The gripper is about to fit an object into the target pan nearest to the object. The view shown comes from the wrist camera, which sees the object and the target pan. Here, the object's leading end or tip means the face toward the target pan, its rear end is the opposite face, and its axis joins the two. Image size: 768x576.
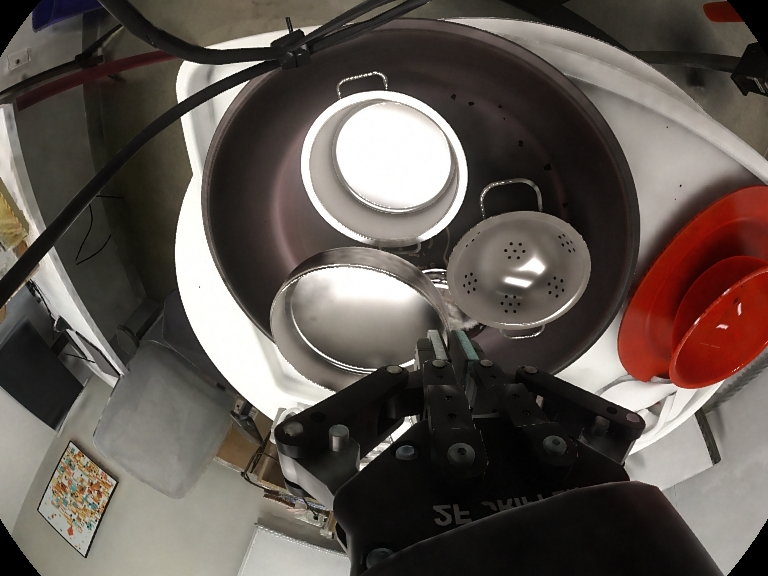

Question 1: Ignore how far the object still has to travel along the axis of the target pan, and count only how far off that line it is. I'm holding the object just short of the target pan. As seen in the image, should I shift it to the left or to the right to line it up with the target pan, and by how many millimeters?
To the right, 16 mm
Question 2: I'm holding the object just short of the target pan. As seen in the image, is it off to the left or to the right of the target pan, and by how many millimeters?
To the left, 16 mm
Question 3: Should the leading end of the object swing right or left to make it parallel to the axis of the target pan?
Right
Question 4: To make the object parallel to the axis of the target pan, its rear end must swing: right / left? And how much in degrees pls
4.5 degrees left
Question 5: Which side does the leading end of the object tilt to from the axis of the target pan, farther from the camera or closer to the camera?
Farther
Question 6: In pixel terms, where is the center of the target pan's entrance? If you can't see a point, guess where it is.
[400, 286]
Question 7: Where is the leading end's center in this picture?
[362, 319]
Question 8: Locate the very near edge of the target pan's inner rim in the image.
[486, 43]
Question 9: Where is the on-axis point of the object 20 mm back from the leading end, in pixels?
[356, 343]
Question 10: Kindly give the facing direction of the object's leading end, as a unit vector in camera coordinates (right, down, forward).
[0.11, -0.56, 0.82]
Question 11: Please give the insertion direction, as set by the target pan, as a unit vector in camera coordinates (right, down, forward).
[0.22, -0.65, 0.73]
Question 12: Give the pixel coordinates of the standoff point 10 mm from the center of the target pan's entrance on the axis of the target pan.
[398, 297]
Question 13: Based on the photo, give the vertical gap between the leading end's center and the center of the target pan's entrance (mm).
34
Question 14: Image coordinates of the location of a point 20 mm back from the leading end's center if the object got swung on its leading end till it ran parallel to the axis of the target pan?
[352, 346]
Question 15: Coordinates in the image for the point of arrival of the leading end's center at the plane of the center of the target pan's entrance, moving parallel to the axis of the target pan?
[376, 282]
